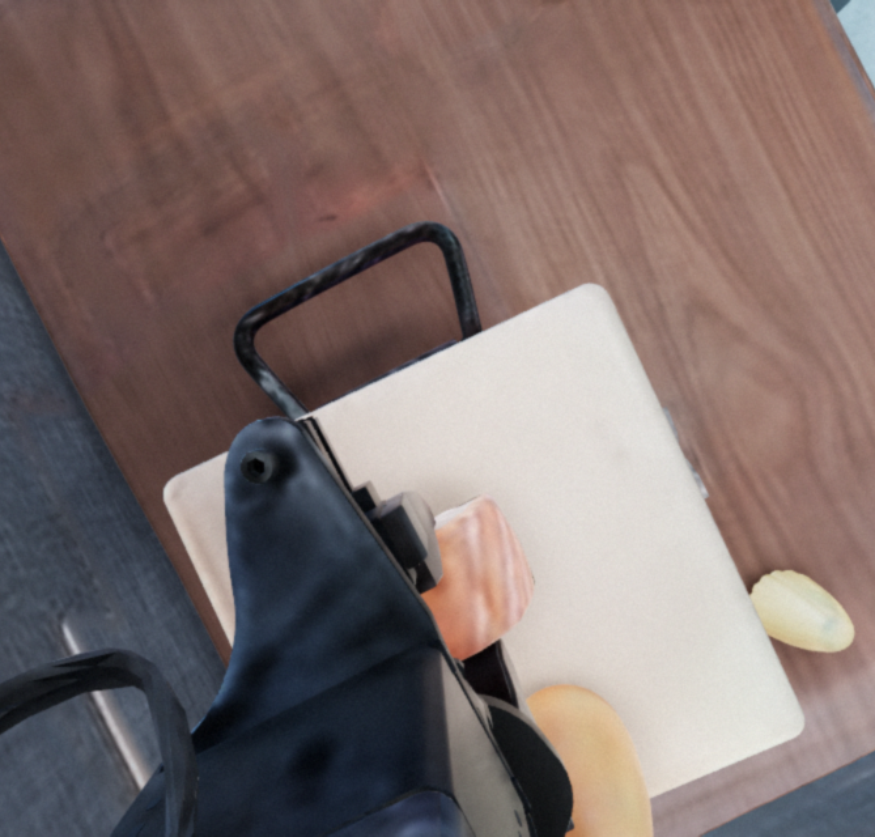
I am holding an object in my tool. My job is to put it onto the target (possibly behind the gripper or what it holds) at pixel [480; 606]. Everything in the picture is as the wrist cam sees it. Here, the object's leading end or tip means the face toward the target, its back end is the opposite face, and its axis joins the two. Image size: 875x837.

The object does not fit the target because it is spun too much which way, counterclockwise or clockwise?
counterclockwise

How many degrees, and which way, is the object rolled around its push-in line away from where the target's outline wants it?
3° counterclockwise.

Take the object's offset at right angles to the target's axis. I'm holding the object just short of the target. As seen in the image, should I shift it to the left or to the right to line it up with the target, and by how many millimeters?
To the right, 11.8 mm

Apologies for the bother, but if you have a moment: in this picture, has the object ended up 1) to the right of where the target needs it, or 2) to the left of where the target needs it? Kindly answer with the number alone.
2

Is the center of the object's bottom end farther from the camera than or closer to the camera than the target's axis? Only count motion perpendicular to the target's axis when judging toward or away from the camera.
Closer

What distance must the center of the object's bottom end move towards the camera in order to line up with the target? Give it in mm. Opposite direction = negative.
-14.9
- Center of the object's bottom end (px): (432, 577)
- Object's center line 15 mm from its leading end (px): (432, 596)
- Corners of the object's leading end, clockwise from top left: (324, 572), (491, 486), (541, 583), (373, 667)
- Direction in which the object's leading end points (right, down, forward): [0.04, -0.02, 1.00]
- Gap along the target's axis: 14.4 mm
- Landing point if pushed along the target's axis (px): (431, 563)
